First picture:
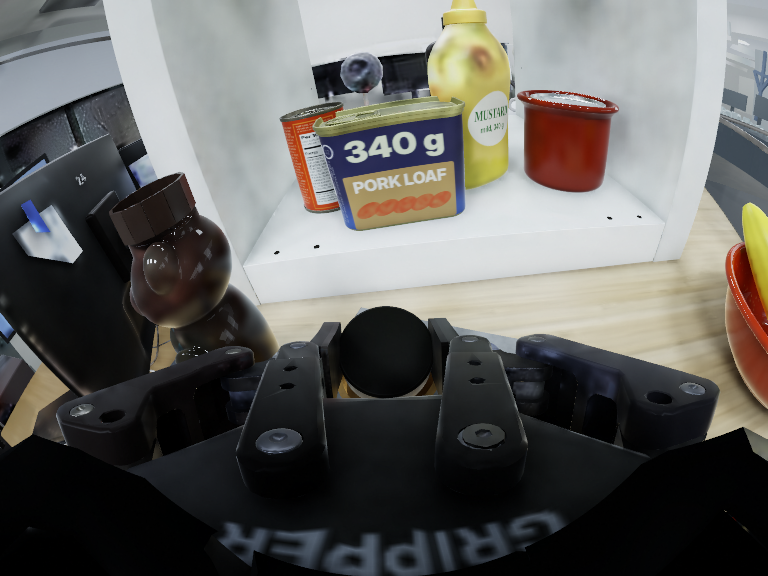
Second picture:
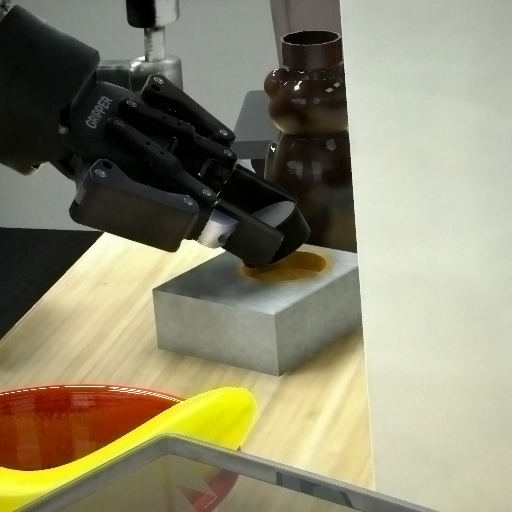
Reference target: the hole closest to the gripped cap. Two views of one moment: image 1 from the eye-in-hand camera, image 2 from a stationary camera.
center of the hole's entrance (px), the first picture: (388, 369)
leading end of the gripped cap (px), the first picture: (386, 361)
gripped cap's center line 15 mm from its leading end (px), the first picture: (385, 350)
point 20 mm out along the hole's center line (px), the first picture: (381, 342)
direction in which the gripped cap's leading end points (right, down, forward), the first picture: [0.03, 0.48, 0.88]
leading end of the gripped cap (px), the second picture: (277, 247)
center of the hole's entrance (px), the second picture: (284, 265)
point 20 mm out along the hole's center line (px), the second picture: (281, 229)
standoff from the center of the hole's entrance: 0.0105 m
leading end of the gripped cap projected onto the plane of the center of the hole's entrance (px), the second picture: (278, 266)
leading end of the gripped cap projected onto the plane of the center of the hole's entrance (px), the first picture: (389, 374)
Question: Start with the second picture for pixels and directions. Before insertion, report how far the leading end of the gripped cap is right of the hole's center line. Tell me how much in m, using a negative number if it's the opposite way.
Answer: -0.0030
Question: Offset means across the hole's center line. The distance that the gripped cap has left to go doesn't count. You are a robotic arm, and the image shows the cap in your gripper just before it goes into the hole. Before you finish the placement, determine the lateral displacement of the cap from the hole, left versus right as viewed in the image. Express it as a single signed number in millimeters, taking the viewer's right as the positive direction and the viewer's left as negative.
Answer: -3.0 mm
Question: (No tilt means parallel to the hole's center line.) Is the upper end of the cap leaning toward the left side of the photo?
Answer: Yes
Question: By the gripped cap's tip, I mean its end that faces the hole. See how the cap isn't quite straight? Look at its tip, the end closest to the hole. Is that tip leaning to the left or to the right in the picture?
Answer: Right
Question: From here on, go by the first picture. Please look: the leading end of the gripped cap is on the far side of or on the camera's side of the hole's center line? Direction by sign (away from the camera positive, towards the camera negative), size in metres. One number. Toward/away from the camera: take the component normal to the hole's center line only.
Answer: -0.0030
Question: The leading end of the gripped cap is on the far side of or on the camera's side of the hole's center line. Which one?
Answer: camera's side
